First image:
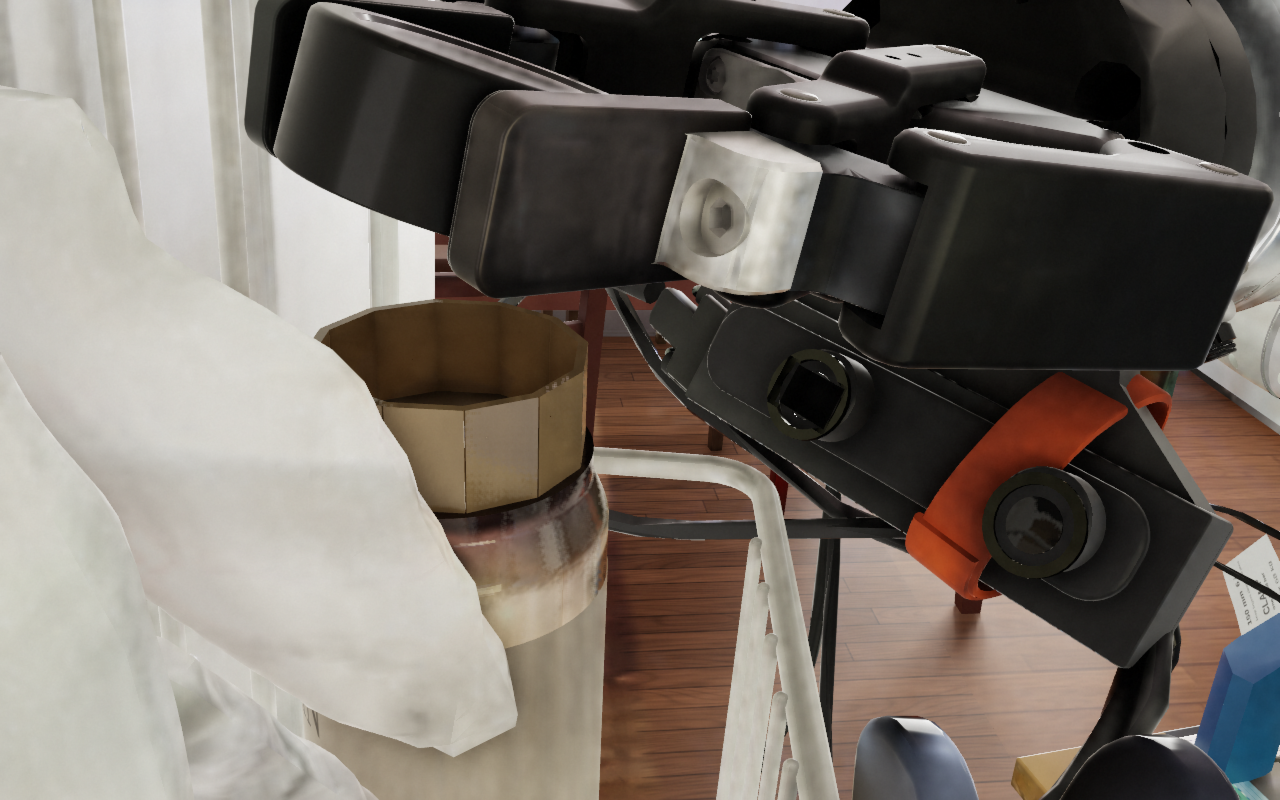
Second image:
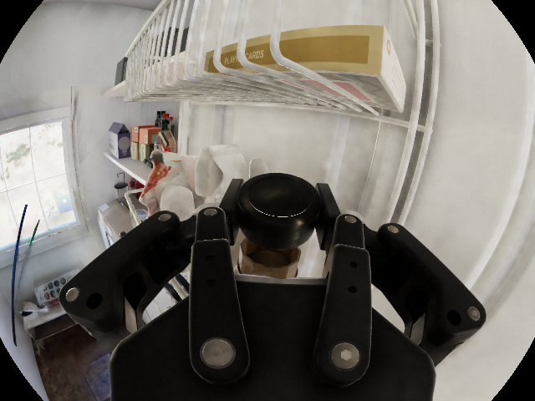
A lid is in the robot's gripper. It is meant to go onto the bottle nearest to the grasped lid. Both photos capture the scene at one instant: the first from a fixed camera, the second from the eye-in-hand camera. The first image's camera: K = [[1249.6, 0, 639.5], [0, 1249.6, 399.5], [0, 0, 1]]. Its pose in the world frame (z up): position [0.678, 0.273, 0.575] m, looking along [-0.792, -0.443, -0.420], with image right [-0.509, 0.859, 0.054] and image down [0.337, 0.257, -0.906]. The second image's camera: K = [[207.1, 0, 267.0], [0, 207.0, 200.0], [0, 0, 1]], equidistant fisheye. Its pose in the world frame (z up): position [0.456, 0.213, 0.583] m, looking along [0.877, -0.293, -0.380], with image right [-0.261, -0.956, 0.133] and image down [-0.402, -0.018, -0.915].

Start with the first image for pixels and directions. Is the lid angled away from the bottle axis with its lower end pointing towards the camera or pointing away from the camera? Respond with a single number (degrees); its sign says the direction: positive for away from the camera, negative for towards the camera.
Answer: -5

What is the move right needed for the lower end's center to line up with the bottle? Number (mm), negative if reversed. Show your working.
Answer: Lower end at [445, 199], bottle at [448, 347]
Gap along the axis ≈ 20.6 mm
Pushed straight on, it lands at [446, 346]
Its miss has a component of 2.2 px left
Scale that way ≈ 7.41 px/mm
Offset = 2.2 / 7.41 = 0.3 mm
So: 0.3

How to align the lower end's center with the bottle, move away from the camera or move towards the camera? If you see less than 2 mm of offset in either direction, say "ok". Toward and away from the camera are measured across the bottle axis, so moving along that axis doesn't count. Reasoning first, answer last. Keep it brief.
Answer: The first image: lower end at [445, 199], bottle at [448, 347]
The second image: lower end at [277, 219], bottle at [271, 248]
Let g be the gap along the axis, d the offset away from the first image's camera, and s the offset to the right in the first image
s ≈ -0.3 mm
In the first image it looks 19.2 mm out along the axis: 0.92 g + 0.39 d = 19.2
In the second image it looks 0.5 mm across the axis (right is positive): 0.87 d - 0.49 s = 0.5
Solving: g = 20.7 mm, d = 0.4 mm
So: ok
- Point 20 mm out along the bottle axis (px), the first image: [447, 205]
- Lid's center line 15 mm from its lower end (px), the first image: [478, 87]
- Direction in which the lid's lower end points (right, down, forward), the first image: [-0.32, 0.91, 0.28]
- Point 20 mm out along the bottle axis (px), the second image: [276, 220]
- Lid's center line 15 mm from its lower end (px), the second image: [278, 199]
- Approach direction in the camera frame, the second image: [-0.13, 0.92, 0.38]
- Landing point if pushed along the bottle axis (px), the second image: [271, 248]
